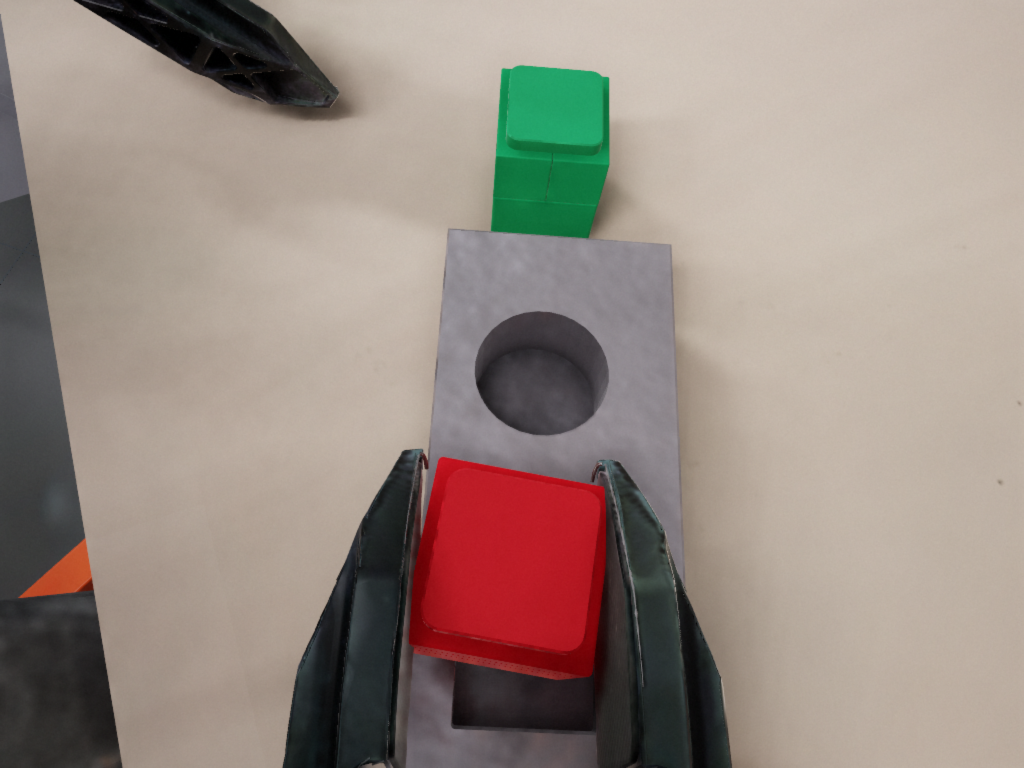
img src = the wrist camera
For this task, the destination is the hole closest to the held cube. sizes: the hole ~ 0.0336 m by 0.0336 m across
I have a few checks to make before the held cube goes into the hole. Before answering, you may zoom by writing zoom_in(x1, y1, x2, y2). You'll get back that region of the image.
zoom_in(230, 248, 750, 768)
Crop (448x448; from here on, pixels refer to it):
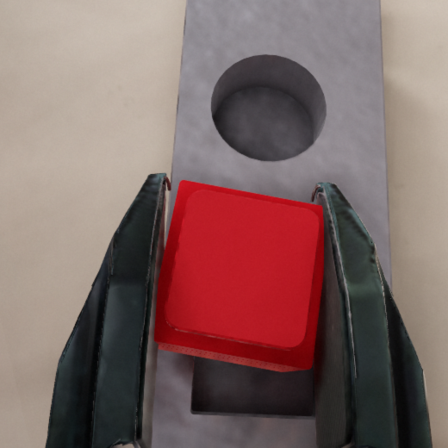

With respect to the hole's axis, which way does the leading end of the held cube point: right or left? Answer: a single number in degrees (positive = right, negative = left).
-1

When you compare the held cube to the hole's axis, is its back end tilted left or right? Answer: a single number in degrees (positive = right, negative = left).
1

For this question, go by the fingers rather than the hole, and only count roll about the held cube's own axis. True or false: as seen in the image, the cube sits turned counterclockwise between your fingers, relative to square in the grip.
False

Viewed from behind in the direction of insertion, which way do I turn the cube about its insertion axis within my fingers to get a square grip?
Anticlockwise

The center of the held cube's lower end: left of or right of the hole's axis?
left

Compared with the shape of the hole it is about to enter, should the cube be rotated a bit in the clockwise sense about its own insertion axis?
No

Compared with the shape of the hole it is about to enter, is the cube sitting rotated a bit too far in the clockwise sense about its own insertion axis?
Yes

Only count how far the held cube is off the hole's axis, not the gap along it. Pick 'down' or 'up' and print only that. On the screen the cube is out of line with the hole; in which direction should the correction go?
down

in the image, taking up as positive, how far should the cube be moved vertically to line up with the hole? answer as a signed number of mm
-11.6 mm
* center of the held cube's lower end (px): (231, 293)
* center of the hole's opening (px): (261, 344)
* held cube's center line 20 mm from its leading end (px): (237, 282)
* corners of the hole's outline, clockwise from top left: (199, 272), (327, 279), (328, 420), (189, 414)
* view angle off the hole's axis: 6 deg
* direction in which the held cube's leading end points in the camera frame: [-0.07, 0.37, 0.93]
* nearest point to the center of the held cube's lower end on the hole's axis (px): (263, 342)
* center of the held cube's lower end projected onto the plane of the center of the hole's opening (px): (230, 296)
